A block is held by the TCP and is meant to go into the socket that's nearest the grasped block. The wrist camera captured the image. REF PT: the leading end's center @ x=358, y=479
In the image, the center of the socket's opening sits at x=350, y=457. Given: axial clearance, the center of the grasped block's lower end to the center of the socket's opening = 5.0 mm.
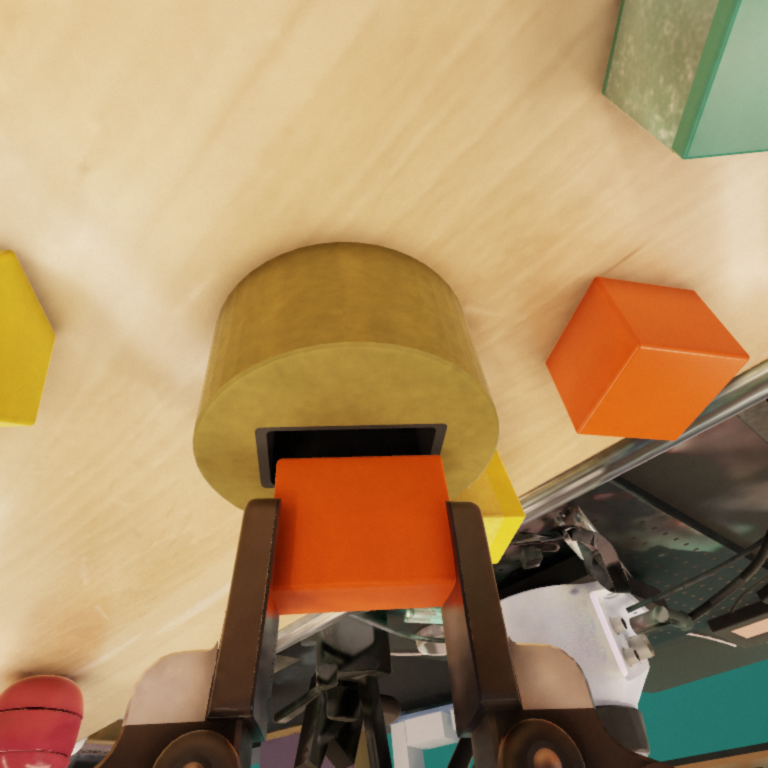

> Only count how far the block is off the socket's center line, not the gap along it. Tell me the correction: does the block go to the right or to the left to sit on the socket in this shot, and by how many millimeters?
To the left, 1.6 millimeters
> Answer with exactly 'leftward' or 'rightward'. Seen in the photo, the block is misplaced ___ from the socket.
rightward
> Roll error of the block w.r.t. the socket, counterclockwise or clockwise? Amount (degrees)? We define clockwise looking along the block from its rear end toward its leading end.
1 deg counterclockwise
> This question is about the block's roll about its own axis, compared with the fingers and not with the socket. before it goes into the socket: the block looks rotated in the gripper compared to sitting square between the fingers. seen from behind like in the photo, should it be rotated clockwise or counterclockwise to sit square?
clockwise
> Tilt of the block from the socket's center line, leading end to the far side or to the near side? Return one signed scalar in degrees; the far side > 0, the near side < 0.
1
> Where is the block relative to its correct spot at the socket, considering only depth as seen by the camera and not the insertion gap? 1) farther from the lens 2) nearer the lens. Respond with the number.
1
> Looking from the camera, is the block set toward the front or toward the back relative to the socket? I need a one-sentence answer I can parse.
It is set toward the back.
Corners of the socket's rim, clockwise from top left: x=264, y=431, x=436, y=427, x=424, y=479, x=271, y=485
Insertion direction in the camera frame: [-0.10, -0.71, 0.69]
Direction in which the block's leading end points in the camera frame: [-0.07, -0.70, 0.71]
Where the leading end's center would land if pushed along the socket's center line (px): x=357, y=462
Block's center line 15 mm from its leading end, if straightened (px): x=363, y=538
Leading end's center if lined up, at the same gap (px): x=351, y=474
